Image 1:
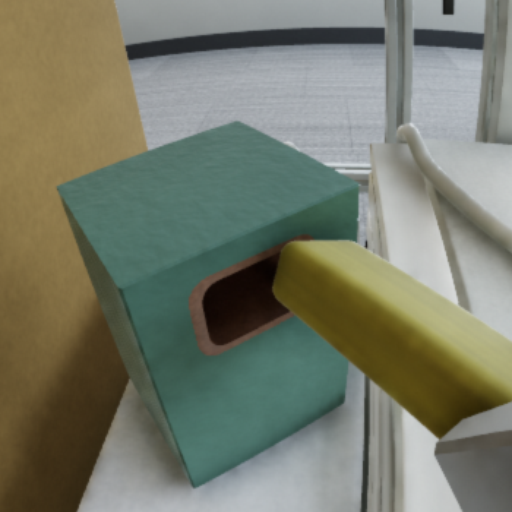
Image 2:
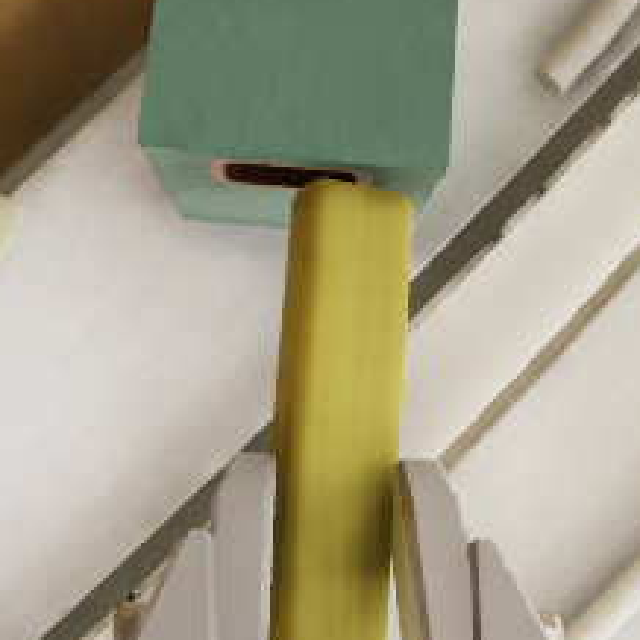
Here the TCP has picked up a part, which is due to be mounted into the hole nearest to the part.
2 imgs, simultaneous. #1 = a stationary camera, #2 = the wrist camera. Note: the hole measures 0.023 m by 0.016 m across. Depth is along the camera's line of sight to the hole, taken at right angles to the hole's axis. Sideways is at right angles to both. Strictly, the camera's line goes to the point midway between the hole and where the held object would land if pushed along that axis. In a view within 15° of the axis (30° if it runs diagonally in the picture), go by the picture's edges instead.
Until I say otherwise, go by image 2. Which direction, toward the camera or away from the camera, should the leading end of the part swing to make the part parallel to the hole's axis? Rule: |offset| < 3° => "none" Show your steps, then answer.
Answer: If it were straight, the part would be seen about 79° from end-on
It's seen about 74° from end-on
Its back end leans 79 - 74 = 5° toward the camera, so its leading end points away from the camera
Final answer: toward
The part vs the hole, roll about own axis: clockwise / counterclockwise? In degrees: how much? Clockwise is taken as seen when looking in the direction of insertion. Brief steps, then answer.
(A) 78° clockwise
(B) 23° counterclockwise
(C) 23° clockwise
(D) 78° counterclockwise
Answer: Across its leading end, its midline runs from (303, 180) to (401, 199)
Matched to the hole, that would run from (299, 185) to (407, 194)
So it's rolled about 23° clockwise
Final answer: C
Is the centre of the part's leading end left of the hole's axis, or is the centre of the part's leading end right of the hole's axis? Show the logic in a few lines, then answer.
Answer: Leading end at (353, 190), hole at (290, 177)
Gap along the axis ≈ 2.0 mm
Pushed straight in, it lands at (354, 178)
Its miss has a component of 63.9 px right
Scale that way ≈ 5.92 px/mm
Offset = 63.9 / 5.92 = 10.8 mm
Final answer: right
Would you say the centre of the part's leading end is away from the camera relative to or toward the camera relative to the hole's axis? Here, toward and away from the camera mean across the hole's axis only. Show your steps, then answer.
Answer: Image 2: leading end at (353, 190), hole at (290, 177)
Image 1: leading end at (310, 264), hole at (258, 296)
Let g be the gap along the axis, d the offset away from image 2's camera, and s the offset to the right in image 2
s ≈ 10.8 mm
In image 2 it looks 1.1 mm out along the axis: 0.98 g + 0.2 d - 0.01 s = 1.1
In image 1 it looks -11.2 mm across the axis (down is positive): 0.48 d - 0.88 s = -11.2
Solving: g = 2.0 mm, d = -3.5 mm
Final answer: toward
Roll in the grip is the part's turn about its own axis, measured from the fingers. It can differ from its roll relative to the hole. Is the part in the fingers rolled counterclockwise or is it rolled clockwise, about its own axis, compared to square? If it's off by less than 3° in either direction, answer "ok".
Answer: clockwise
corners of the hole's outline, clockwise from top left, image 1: (198, 289), (306, 239), (307, 302), (212, 351)
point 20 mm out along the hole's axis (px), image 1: (323, 361)
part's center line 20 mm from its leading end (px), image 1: (382, 316)
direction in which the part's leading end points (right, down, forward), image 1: [-0.45, -0.46, 0.77]
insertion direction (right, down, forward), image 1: [-0.46, -0.52, 0.72]
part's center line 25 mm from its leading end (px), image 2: (342, 337)
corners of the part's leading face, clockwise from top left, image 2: (290, 187), (317, 172), (417, 192), (386, 206)
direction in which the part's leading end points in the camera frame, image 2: [0.07, -0.93, 0.36]
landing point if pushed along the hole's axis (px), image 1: (303, 259)
